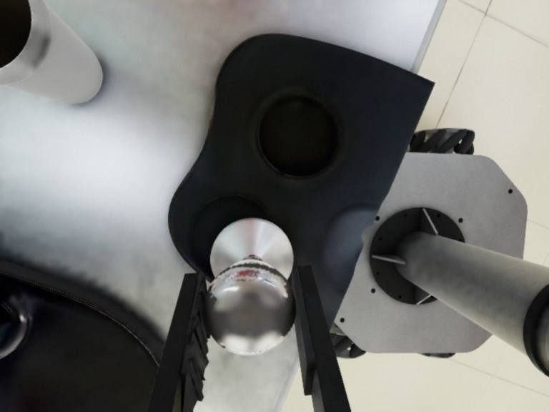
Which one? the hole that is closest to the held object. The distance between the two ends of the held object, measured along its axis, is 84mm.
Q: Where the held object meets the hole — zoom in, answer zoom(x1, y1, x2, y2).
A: zoom(110, 130, 350, 370)
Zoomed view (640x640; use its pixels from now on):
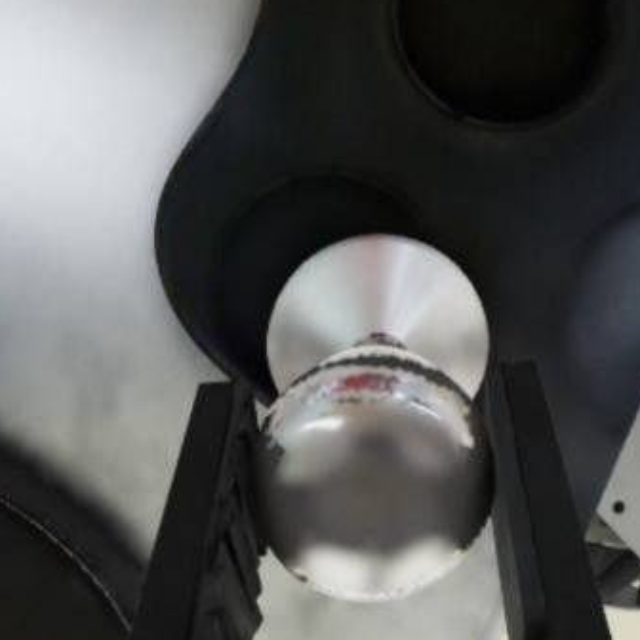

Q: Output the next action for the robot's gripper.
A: Tilt the held object's back end 4° toward the top of the picture, pivoting on its leading end. Move the held object 14 mm left and 12 mm toward the top of the picture. Then guide it straight in.
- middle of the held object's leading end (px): [379, 340]
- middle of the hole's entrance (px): [328, 288]
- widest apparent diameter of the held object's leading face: 217 px
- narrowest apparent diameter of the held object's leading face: 207 px
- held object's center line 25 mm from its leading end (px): [377, 373]
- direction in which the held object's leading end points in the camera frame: [-0.06, -0.15, 0.99]
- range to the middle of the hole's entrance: 22.3 cm
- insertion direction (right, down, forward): [-0.06, -0.08, 1.00]

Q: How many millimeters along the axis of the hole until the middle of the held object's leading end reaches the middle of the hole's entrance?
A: Can't tell exactly when looking along the axis: roughly 0 to 17 mm. A look from the side would settle it.
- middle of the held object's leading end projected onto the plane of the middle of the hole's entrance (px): [379, 330]
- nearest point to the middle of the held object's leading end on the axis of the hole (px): [325, 296]
